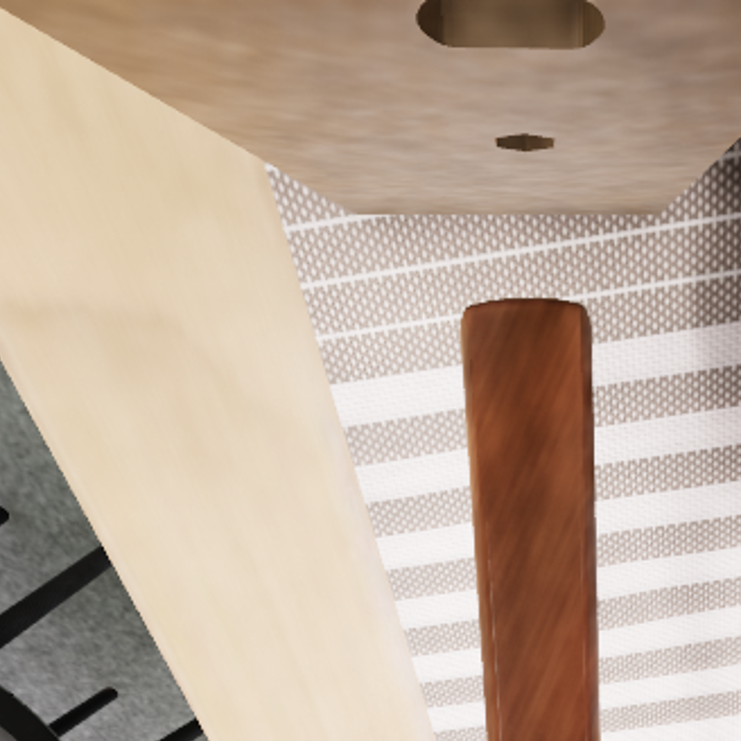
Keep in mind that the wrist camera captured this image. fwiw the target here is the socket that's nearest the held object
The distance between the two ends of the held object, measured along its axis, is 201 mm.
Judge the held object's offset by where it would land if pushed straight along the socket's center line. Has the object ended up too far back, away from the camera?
Yes
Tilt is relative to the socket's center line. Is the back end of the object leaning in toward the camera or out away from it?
toward
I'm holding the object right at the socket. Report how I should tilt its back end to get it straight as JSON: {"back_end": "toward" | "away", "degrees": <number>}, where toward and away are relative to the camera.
{"back_end": "away", "degrees": 27}
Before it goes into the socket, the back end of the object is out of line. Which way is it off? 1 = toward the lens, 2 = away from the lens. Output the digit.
1
